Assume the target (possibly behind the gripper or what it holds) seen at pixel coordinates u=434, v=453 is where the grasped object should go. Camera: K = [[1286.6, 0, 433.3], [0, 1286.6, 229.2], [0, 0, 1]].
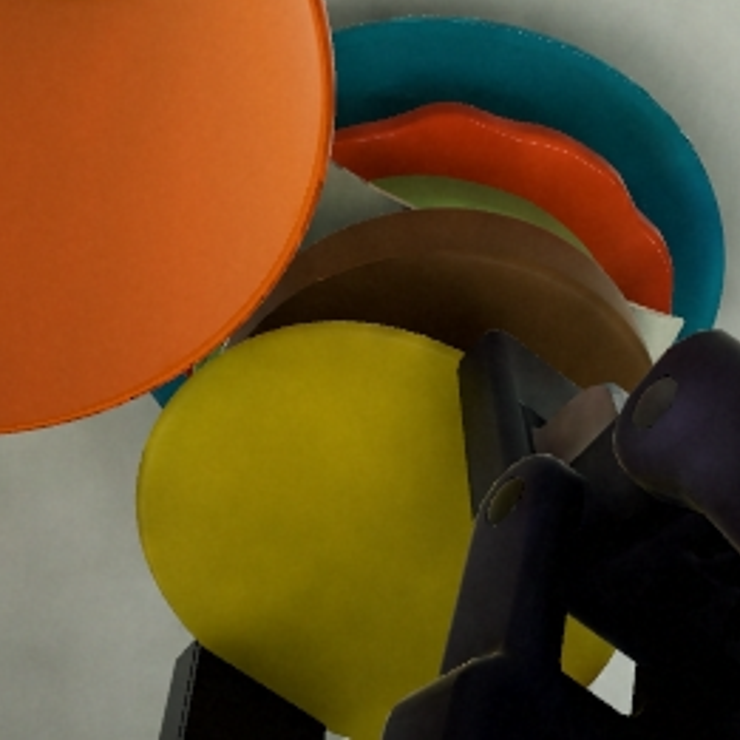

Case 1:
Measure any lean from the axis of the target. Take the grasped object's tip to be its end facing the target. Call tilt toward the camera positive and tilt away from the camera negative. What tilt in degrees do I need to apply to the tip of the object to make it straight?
+16°
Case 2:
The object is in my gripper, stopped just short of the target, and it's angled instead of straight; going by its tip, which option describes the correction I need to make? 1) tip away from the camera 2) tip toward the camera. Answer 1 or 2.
2
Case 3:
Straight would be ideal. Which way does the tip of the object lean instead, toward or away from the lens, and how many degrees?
Away from the lens, 16°
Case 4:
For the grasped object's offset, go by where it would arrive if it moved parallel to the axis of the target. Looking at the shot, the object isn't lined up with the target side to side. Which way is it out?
Left
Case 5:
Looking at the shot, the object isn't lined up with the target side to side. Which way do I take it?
Right
